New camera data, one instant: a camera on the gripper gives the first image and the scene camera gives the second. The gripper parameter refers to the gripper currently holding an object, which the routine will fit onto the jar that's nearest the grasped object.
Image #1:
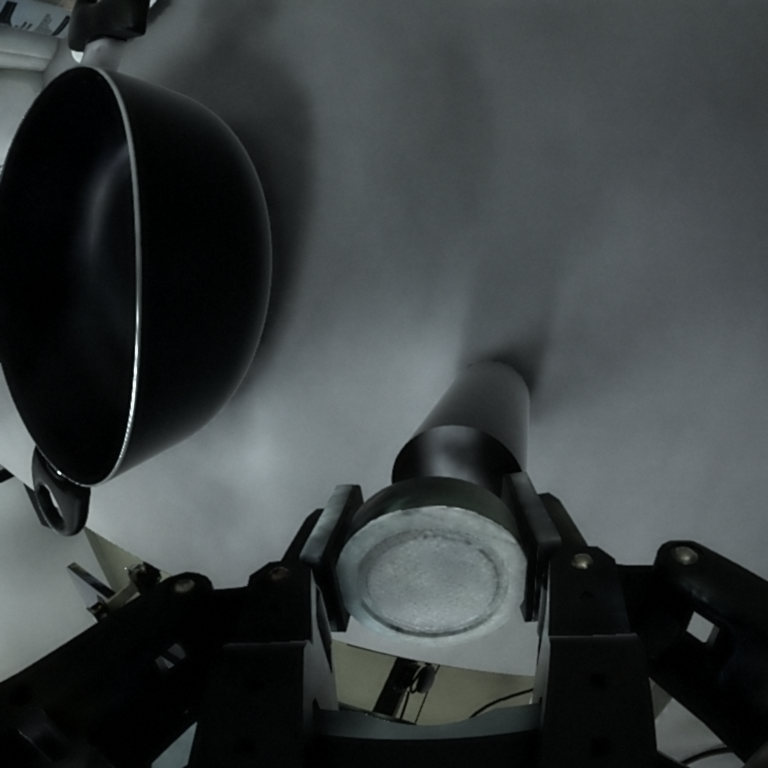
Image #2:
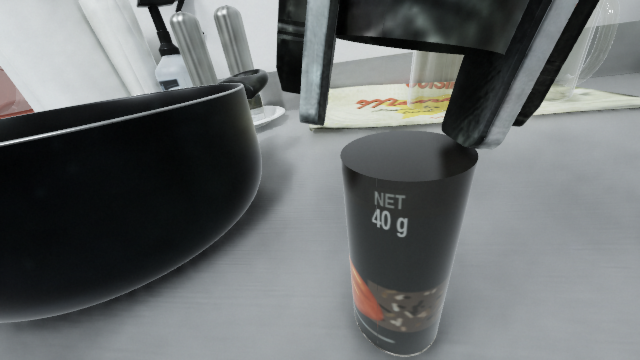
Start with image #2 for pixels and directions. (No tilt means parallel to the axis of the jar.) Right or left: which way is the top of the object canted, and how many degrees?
Right, 13 degrees
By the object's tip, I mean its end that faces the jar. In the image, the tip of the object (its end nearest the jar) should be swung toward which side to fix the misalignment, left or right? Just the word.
right
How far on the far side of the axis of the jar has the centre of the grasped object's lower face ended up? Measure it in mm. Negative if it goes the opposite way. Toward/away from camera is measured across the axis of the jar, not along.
0
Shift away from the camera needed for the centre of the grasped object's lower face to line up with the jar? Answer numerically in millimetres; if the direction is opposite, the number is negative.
0
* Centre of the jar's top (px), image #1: [456, 489]
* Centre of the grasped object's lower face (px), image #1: [433, 551]
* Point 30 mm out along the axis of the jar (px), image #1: [430, 553]
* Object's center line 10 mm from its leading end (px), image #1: [432, 580]
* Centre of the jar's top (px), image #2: [402, 150]
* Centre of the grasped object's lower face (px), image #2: [410, 46]
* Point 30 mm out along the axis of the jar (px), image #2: [409, 41]
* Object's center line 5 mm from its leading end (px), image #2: [417, 22]
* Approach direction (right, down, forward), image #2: [0.13, 0.87, 0.48]
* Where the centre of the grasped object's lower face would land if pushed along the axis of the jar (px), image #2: [404, 150]
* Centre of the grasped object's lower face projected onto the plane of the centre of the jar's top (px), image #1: [457, 491]
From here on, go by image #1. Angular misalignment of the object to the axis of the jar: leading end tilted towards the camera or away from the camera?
Away
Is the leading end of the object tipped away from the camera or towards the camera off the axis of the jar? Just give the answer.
Away
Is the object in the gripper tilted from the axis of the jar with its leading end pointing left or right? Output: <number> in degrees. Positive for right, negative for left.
-13
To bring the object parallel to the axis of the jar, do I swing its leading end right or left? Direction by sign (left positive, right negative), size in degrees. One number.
-13
